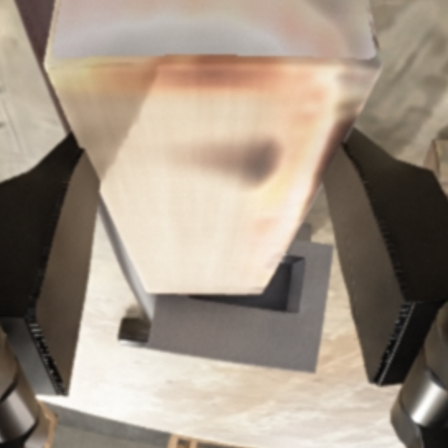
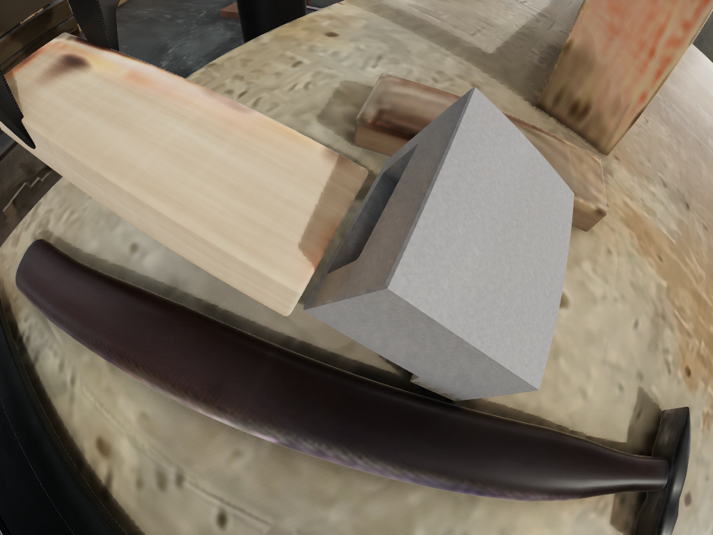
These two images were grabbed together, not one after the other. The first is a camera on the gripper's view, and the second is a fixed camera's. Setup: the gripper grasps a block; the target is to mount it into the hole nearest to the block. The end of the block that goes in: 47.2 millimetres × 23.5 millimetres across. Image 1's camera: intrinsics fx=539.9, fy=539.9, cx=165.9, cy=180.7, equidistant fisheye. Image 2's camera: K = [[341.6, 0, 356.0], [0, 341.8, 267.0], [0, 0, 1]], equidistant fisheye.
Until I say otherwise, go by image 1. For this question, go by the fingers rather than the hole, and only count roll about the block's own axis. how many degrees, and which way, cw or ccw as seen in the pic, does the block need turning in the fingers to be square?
2° ccw
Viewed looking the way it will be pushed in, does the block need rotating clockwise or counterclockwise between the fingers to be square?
counterclockwise
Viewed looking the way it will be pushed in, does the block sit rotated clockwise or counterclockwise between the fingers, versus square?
clockwise
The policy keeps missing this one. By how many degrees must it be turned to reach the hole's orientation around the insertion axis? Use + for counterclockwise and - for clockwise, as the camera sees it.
-9°
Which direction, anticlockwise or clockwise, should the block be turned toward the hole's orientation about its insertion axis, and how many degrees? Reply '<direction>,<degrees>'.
clockwise,9
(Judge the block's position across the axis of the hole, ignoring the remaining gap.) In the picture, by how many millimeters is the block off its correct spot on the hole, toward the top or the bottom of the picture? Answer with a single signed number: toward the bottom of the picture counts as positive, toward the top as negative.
-4.8 mm
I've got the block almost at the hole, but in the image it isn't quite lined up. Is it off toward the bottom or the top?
top
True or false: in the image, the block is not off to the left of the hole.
False
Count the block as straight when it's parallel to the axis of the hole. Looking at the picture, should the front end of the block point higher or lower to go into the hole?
higher
